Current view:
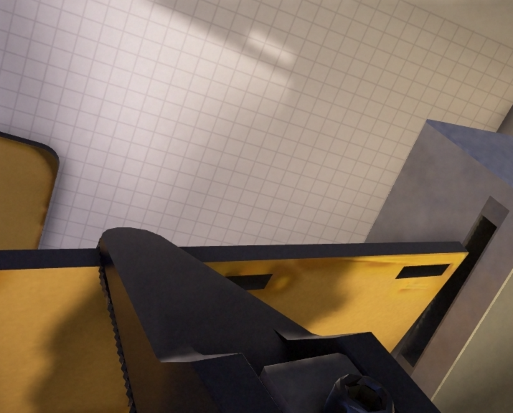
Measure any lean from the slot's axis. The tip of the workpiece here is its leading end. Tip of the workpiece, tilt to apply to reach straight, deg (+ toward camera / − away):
-1.5°

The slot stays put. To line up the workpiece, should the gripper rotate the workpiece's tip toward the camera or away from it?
Rotate the tip 1.5° away from the camera.

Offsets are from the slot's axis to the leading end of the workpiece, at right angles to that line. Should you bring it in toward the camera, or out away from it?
In toward the camera

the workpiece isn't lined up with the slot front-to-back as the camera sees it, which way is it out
back, away from the camera

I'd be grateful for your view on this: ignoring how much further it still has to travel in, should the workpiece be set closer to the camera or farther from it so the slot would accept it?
closer

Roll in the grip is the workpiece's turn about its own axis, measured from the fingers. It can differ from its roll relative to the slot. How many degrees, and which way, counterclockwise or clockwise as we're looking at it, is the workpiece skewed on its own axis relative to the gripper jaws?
8.8 degrees clockwise

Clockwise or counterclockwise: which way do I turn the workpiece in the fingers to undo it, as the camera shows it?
counterclockwise

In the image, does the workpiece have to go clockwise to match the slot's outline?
No.

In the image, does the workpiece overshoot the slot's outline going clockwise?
Yes.

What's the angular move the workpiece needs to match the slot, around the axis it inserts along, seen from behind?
8.9 degrees counterclockwise

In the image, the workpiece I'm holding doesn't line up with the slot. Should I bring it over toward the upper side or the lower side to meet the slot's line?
upper

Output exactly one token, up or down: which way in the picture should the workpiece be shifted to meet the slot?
up
